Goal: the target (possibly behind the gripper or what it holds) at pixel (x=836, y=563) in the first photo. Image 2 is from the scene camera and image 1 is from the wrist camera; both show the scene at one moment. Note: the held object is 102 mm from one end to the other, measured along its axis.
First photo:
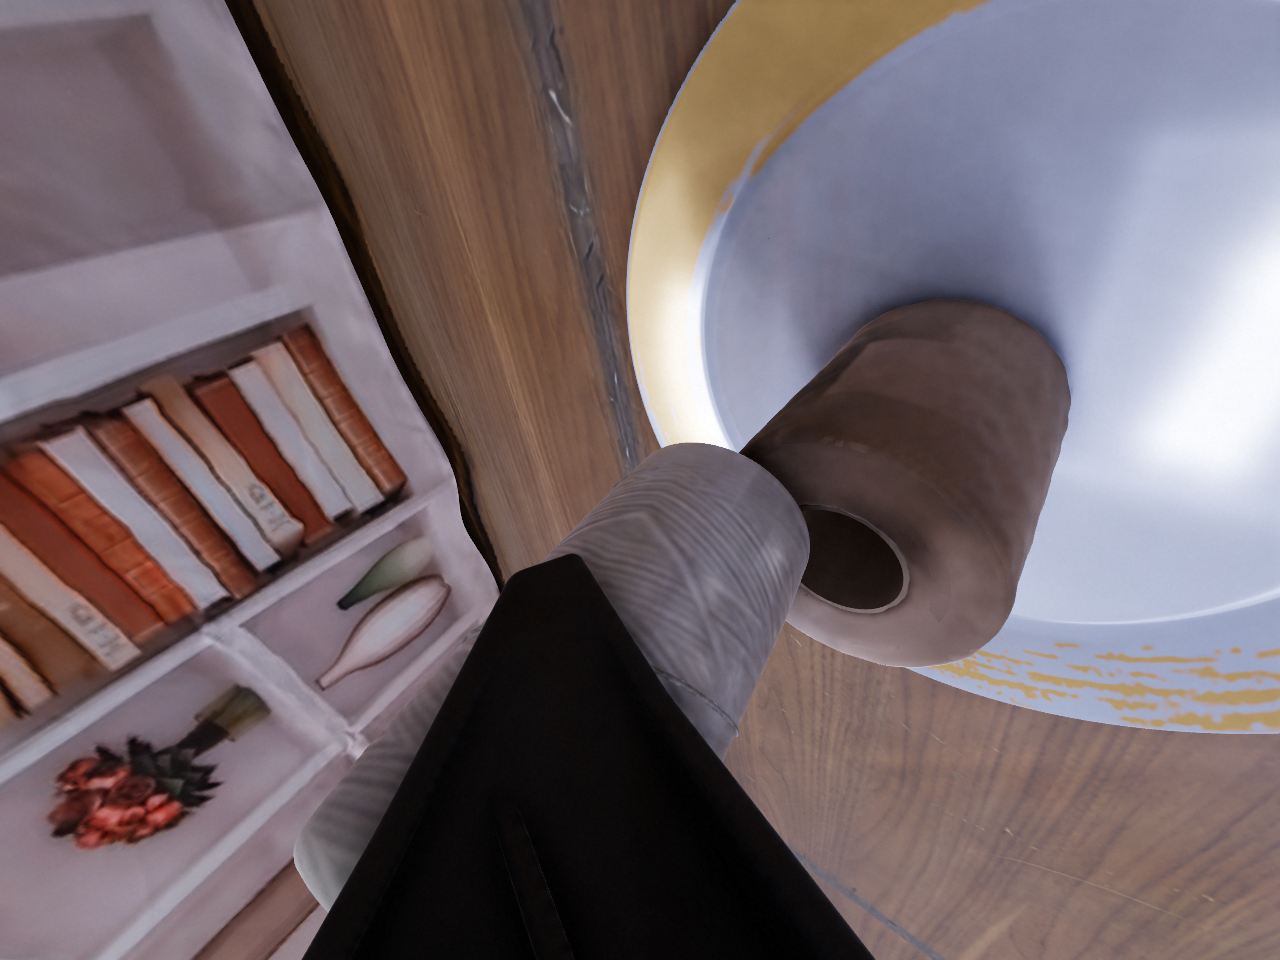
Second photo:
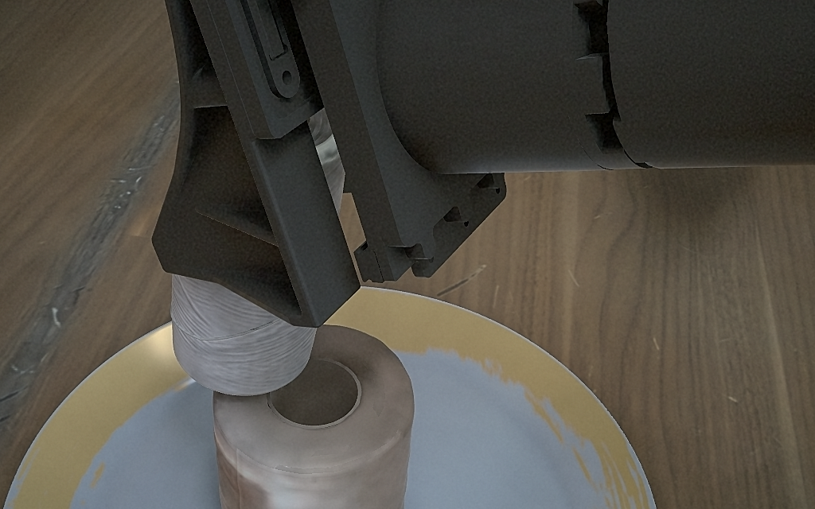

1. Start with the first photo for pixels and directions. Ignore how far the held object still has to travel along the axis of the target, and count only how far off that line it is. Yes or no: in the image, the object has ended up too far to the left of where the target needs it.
Yes
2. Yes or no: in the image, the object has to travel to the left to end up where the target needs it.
No
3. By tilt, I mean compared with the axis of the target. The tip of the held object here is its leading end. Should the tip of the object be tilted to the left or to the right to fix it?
The tip should be tilted to the right.
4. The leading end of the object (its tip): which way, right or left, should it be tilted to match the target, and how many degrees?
Right, 6°
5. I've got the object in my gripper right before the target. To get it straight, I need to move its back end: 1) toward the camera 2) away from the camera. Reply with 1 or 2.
2
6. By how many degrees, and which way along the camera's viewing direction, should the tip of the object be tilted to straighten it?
3° toward the camera
